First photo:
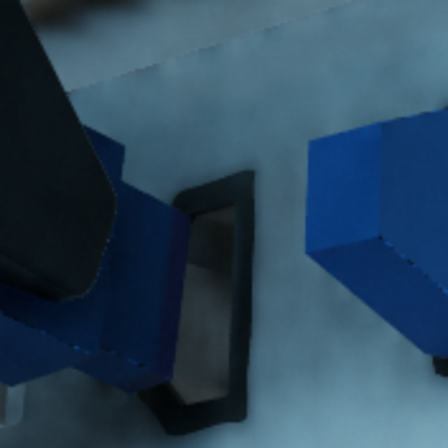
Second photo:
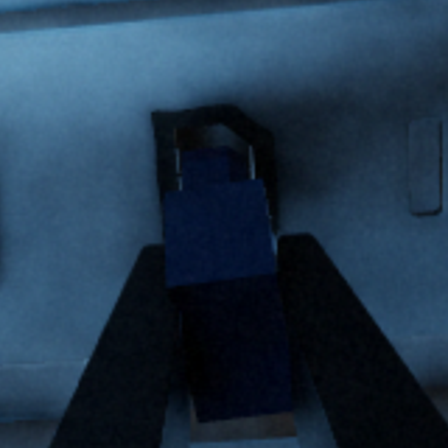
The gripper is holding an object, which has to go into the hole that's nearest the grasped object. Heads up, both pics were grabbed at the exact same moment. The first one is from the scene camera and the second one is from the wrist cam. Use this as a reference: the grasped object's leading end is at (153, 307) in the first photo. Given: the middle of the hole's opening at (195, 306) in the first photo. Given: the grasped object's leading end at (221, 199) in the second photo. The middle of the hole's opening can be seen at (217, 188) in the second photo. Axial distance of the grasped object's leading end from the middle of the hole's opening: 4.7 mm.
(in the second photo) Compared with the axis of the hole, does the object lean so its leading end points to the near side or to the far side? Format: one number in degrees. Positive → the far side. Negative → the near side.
-10

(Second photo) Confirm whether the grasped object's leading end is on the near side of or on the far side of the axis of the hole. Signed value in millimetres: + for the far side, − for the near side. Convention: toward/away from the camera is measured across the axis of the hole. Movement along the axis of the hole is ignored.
-1.0

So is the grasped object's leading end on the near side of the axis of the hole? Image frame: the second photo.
yes

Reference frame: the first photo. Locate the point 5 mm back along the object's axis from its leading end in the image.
(113, 287)

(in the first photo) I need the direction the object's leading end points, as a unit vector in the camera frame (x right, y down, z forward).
[0.69, 0.38, 0.61]

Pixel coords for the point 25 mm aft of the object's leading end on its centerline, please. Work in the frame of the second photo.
(234, 340)

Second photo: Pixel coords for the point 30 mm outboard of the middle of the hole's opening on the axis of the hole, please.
(230, 318)

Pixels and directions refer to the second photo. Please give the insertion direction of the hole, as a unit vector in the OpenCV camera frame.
[0.04, -0.37, 0.93]

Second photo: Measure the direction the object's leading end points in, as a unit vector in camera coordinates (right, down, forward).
[0.03, -0.52, 0.85]

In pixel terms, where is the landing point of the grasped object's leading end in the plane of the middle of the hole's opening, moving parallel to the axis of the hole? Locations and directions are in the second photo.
(219, 181)

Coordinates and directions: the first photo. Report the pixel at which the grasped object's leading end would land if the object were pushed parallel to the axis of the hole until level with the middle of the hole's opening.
(192, 316)
